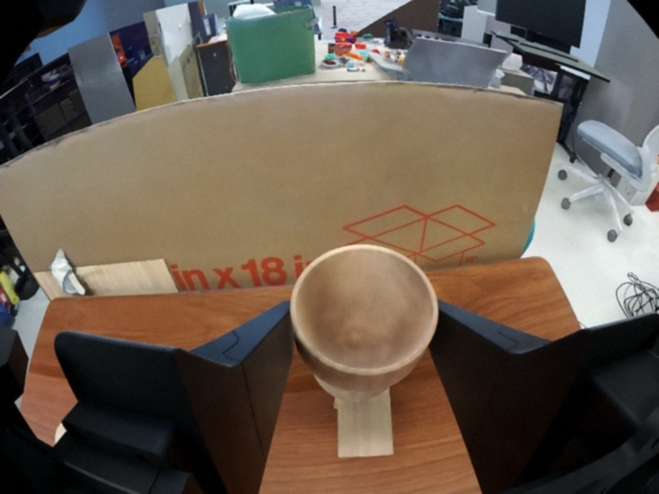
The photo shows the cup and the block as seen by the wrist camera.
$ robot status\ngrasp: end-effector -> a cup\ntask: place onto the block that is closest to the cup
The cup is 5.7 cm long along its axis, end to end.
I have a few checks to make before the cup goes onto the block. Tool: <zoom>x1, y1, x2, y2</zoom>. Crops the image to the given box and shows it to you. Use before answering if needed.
<zoom>200, 214, 480, 494</zoom>
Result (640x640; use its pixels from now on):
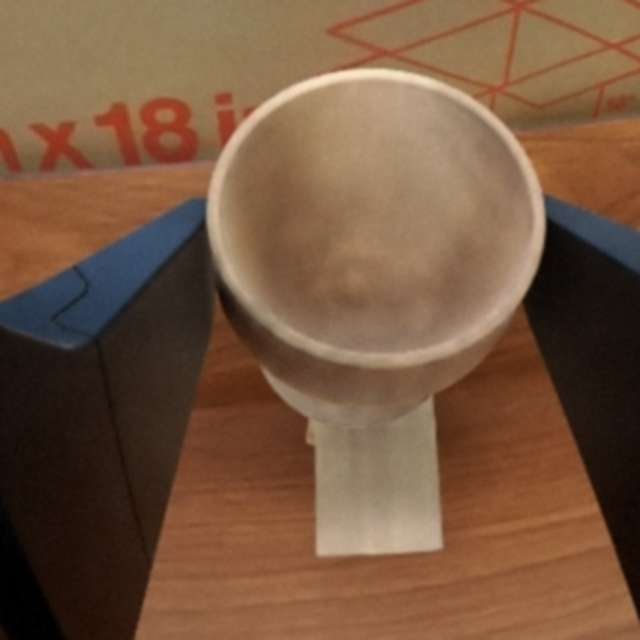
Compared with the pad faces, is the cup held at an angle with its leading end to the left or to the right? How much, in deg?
0°
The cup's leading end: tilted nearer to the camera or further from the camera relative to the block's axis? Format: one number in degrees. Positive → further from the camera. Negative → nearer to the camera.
1
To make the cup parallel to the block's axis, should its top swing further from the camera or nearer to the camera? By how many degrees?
Further, 1°
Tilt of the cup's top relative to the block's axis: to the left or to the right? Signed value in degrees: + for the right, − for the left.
1
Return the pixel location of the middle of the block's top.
(373, 375)
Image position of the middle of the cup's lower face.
(354, 331)
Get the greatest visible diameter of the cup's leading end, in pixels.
199 px
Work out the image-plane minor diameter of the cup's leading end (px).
185 px
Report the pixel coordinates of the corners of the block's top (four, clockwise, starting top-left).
(311, 218), (418, 215), (444, 550), (314, 556)
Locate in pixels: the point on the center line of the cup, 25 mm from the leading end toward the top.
(362, 288)
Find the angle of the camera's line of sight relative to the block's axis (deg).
16°
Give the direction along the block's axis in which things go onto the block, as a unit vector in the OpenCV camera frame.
[0.03, 0.64, 0.77]
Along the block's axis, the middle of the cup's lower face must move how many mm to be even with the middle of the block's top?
31.7 mm
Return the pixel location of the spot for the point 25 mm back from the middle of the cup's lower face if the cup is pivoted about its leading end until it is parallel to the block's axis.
(360, 285)
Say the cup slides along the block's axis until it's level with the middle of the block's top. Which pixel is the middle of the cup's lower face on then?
(348, 372)
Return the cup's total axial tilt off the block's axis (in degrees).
1°
